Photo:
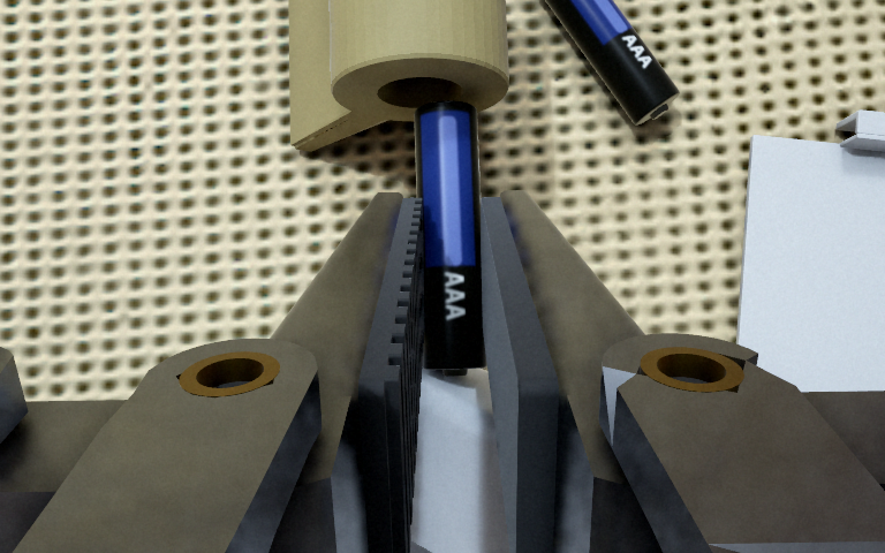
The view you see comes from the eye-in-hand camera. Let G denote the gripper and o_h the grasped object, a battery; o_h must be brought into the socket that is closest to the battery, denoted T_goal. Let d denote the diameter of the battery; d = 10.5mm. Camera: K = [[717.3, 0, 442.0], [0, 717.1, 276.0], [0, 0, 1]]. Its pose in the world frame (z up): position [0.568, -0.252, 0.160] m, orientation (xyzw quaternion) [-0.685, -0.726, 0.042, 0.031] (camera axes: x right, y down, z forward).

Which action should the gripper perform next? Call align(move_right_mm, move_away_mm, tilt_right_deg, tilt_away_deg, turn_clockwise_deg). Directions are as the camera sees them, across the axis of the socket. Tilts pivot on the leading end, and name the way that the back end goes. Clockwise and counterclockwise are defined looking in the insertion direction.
align(-4.1, -1.9, 0, 1, 0)

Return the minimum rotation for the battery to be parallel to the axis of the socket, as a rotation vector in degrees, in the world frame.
[0, 1, 0]

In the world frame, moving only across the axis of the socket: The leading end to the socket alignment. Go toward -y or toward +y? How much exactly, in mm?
-y, 4.0 mm

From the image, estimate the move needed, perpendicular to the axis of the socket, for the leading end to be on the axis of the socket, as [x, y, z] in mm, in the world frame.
[0.4, -4.0, 2.0]

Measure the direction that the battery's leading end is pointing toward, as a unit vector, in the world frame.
[-1.00, -0.09, -0.01]

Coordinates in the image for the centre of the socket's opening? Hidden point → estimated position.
(420, 93)

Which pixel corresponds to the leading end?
(445, 109)

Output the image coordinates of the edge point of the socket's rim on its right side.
(463, 92)

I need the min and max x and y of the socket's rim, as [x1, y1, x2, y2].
[377, 77, 463, 108]

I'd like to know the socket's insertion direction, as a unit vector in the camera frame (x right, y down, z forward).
[-0.03, -0.99, 0.10]

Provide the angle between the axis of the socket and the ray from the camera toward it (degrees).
70 degrees

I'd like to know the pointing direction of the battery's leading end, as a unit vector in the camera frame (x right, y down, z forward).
[-0.04, -0.99, 0.12]

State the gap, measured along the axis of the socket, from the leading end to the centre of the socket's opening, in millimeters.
2.1 mm

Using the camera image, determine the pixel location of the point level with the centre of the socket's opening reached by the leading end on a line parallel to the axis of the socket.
(445, 96)

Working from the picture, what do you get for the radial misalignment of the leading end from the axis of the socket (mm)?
4.5 mm
